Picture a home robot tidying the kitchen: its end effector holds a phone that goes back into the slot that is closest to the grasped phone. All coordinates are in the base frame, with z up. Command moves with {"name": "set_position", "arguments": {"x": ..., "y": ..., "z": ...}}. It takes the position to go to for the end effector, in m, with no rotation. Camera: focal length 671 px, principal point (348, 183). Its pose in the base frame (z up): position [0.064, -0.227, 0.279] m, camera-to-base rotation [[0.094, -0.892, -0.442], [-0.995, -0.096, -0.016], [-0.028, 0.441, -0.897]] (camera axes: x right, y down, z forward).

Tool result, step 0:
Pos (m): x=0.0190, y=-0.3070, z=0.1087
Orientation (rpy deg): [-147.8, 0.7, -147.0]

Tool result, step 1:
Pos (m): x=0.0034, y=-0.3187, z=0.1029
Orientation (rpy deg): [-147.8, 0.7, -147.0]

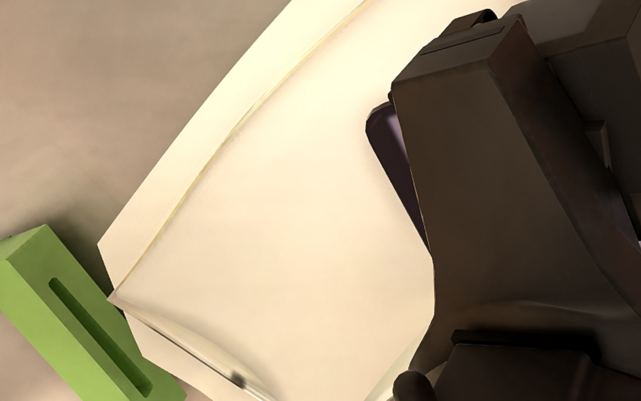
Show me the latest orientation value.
[-147.8, 0.7, -147.0]
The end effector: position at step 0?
x=0.0190, y=-0.3070, z=0.1087
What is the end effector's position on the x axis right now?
0.0034 m
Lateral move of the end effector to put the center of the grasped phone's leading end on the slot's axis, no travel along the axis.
{"name": "set_position", "arguments": {"x": -0.0155, "y": -0.3279, "z": 0.1114}}
